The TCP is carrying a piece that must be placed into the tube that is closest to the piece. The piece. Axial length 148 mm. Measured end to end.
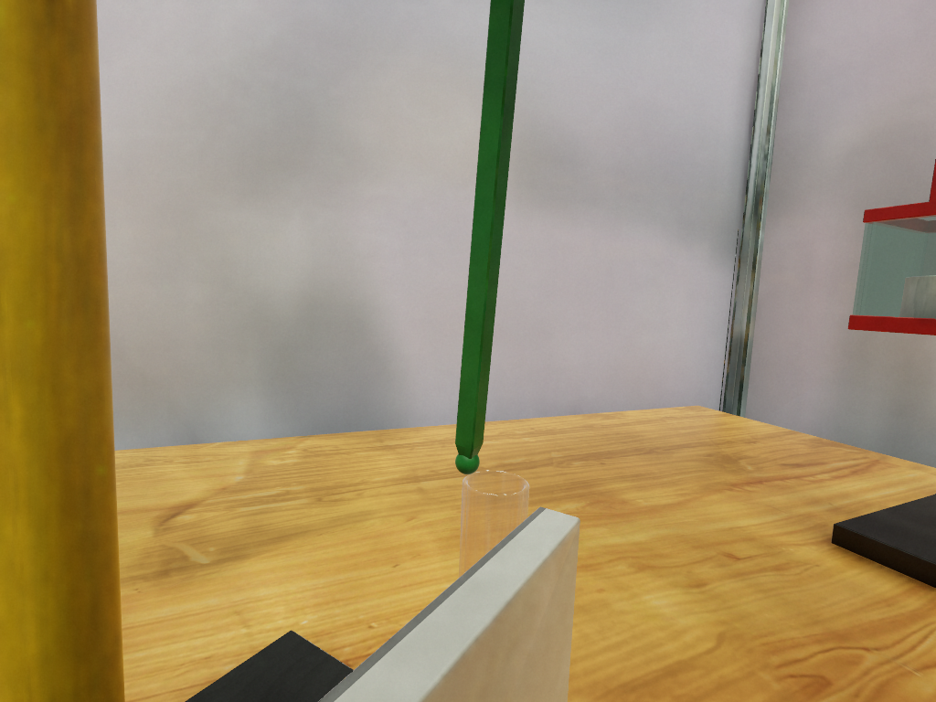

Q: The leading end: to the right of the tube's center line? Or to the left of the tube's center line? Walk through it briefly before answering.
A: Leading end at x=466, y=473, tube at x=495, y=481
Gap along the axis ≈ 1.5 mm
Pushed straight in, it lands at x=466, y=480
Its miss has a component of 29.8 px to the left
Scale that way ≈ 5.32 px/mm
Offset = 29.8 / 5.32 = 5.6 mm
Answer: left
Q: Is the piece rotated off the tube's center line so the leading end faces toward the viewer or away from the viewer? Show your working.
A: Leading end at x=466, y=473
50 mm back along its center line: x=490, y=194
If it were straight, that would be at x=478, y=198
The difference has a component of 7.1 px toward the viewer
At about 1.35 px/mm, that's 7.1 / 1.35 = 5.3 mm
Its upper end leans asin(5.3 / 50) = 6° that way, so its leading end points away from the viewer
Answer: away
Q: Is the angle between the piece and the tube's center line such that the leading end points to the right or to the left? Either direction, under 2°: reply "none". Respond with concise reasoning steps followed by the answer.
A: Leading end at x=466, y=473
50 mm back along its center line: x=490, y=194
If it were straight, that would be at x=478, y=198
The difference has a component of 12.9 px to the right
At about 5.88 px/mm, that's 12.9 / 5.88 = 2.2 mm
Its upper end leans asin(2.2 / 50) = 3° that way, so its leading end points to the left
Answer: left
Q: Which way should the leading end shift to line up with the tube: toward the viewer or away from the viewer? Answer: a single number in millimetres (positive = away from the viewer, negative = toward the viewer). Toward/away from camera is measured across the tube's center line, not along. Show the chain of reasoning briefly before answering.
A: Leading end at x=466, y=473, tube at x=495, y=481
Gap along the axis ≈ 1.5 mm
Pushed straight in, it lands at x=466, y=480
Its miss has a component of 0.9 px toward the viewer
Scale that way ≈ 2.05 px/mm
Offset = 0.9 / 2.05 = 0.4 mm
Answer: 0.4
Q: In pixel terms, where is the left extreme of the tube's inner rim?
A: x=467, y=480
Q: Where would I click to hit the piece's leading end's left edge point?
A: x=455, y=472
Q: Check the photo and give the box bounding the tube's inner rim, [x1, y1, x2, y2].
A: [467, 471, 524, 493]
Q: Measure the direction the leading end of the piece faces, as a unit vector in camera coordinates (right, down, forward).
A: [-0.08, 0.97, 0.21]
